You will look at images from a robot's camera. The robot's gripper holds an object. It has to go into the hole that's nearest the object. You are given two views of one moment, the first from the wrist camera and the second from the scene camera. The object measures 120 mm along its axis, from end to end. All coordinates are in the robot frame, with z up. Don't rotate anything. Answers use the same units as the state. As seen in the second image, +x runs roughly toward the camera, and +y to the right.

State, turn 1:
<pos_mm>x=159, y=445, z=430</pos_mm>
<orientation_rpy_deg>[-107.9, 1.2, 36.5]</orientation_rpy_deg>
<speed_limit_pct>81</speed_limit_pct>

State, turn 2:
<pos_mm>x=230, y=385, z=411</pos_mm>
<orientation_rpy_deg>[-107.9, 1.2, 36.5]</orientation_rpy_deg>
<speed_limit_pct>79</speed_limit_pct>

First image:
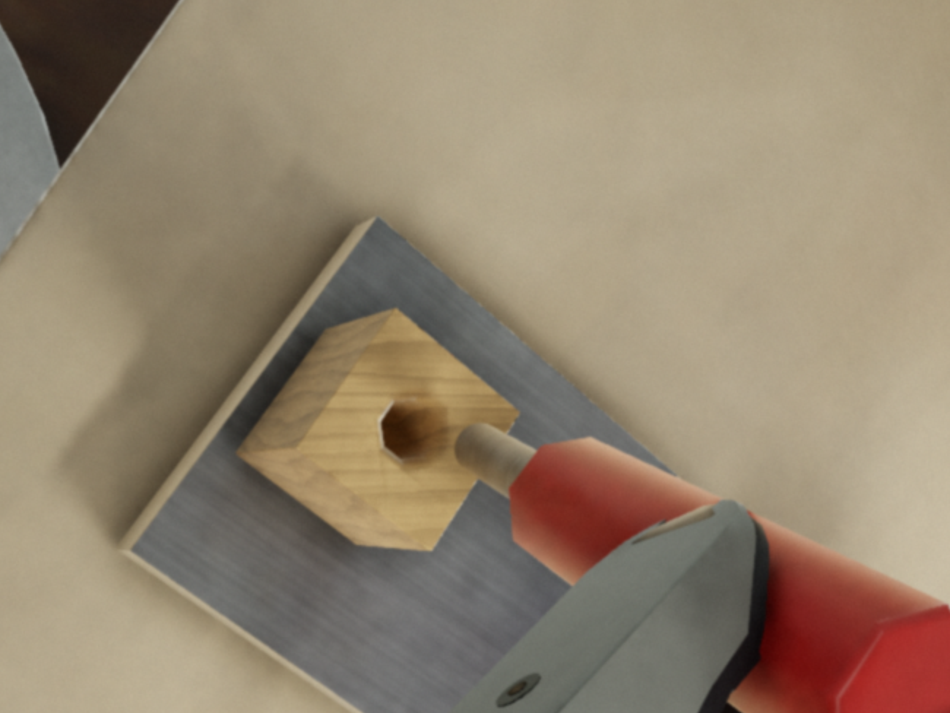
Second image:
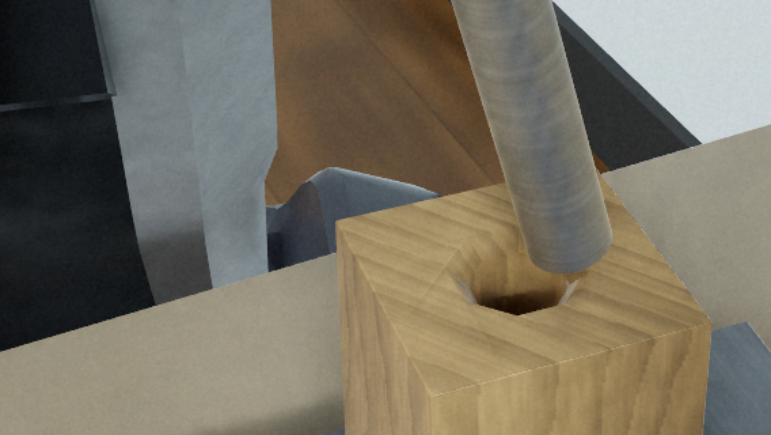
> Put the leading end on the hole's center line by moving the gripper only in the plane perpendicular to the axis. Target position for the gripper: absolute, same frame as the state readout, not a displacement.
x=224, y=379, z=411

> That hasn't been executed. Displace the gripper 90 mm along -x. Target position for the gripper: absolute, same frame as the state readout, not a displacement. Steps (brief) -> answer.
Now at x=230, y=385, z=411
Move by x=-90, y=0, z=0
x: 230 - 90 = 140
y: 385 + 0 = 385
z: 411 + 0 = 411
So: x=140, y=385, z=411

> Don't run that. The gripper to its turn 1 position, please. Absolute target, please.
x=159, y=445, z=430
